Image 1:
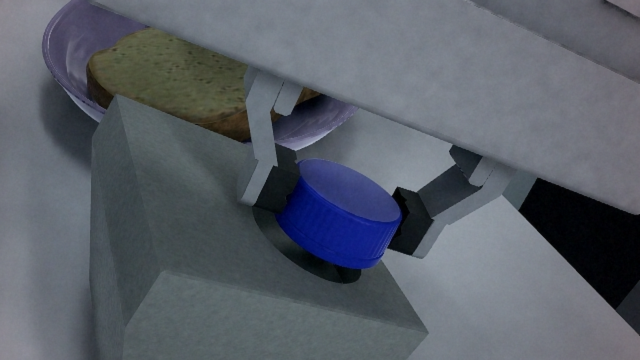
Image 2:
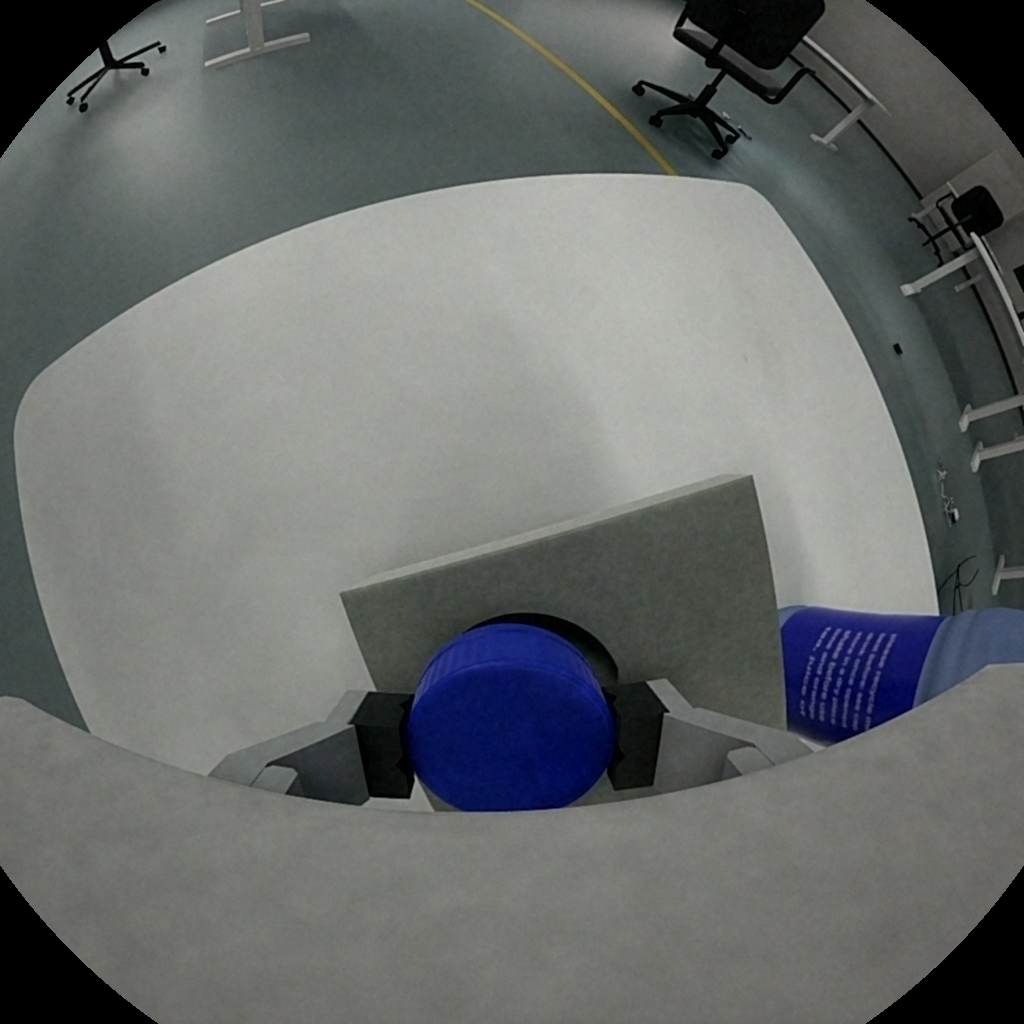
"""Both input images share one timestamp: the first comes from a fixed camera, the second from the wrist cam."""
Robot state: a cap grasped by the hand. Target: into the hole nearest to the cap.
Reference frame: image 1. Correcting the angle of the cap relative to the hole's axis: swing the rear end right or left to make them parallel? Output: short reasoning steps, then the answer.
Leading end at (327, 231)
10 mm back along its center line: (340, 208)
If it were straight, that would be at (344, 209)
The difference has a component of 3.9 px left
At about 2.96 px/mm, that's 3.9 / 2.96 = 1.3 mm
Its rear end leans asin(1.3 / 10) = 7° that way, so its leading end points right
So: right
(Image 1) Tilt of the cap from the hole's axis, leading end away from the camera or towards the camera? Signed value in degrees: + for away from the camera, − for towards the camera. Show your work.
Leading end at (327, 231)
10 mm back along its center line: (340, 208)
If it were straight, that would be at (344, 209)
The difference has a component of 0.7 px towards the camera
At about 1.0 px/mm, that's 0.7 / 1.0 = 0.7 mm
Its rear end leans asin(0.7 / 10) = 4° that way, so its leading end points away from the camera
So: 4
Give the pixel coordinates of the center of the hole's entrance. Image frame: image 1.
(308, 237)
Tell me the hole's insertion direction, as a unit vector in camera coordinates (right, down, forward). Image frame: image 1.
[-0.55, 0.77, 0.32]
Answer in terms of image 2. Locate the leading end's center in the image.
(508, 706)
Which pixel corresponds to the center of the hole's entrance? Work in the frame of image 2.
(527, 700)
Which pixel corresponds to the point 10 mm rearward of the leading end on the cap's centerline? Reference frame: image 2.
(509, 730)
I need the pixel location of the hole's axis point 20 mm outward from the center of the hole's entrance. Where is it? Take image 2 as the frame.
(518, 749)
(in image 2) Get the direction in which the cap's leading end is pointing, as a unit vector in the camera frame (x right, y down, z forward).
[-0.03, -0.08, 1.00]
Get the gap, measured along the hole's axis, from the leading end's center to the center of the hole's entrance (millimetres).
6.2
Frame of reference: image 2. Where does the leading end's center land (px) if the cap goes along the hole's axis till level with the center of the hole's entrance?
(511, 692)
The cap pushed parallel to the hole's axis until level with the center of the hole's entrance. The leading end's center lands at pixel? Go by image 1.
(317, 245)
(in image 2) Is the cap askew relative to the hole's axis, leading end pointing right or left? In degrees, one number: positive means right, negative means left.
-8
